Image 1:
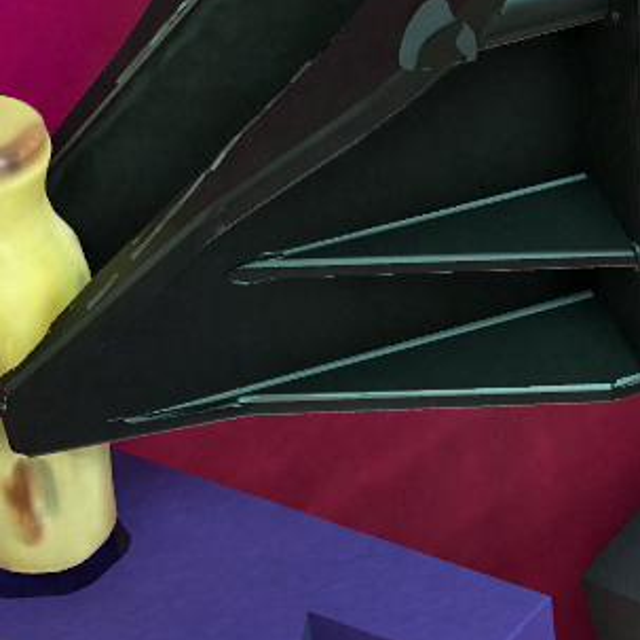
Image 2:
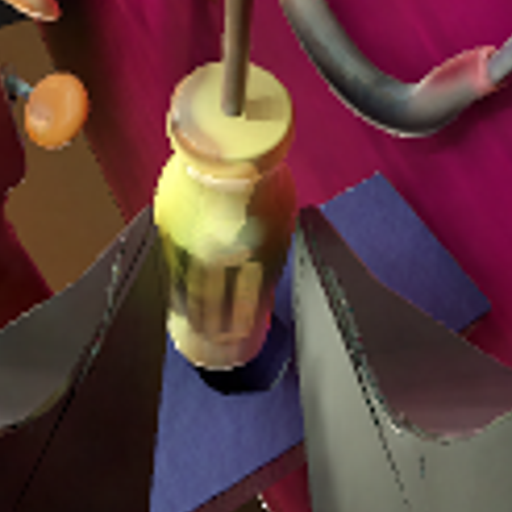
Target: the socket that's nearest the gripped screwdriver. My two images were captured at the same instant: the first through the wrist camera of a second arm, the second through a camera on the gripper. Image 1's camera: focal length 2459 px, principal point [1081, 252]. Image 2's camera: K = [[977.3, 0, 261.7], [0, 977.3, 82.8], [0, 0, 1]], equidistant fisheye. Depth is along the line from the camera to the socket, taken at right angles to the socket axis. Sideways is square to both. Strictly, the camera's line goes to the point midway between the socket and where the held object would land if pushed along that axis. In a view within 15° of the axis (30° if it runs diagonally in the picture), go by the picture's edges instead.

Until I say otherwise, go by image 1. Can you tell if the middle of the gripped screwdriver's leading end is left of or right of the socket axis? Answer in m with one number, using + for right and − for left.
0.0003

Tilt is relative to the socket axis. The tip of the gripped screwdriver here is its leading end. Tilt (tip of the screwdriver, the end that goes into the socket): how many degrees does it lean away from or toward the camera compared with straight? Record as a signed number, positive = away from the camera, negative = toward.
8°

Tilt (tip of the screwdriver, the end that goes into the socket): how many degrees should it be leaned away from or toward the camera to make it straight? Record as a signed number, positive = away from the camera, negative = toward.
-8°

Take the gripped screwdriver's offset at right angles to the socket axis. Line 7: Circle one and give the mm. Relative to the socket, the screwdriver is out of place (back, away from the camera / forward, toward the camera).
Forward, toward the camera, 4.7 mm
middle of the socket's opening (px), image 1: [49, 549]
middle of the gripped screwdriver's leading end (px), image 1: [47, 531]
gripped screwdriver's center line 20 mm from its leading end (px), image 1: [27, 421]
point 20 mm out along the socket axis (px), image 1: [22, 431]
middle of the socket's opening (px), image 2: [238, 344]
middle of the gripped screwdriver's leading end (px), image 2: [218, 327]
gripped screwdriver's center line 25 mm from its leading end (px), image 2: [222, 264]
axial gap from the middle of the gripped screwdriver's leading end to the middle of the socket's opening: 0.0067 m
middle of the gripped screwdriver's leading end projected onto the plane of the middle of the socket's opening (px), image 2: [212, 341]
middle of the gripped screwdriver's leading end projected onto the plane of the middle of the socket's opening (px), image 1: [55, 570]

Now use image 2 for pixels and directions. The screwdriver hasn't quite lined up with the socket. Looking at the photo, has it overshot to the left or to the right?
It has overshot to the left.

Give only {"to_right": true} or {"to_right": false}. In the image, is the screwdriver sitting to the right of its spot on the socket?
{"to_right": false}
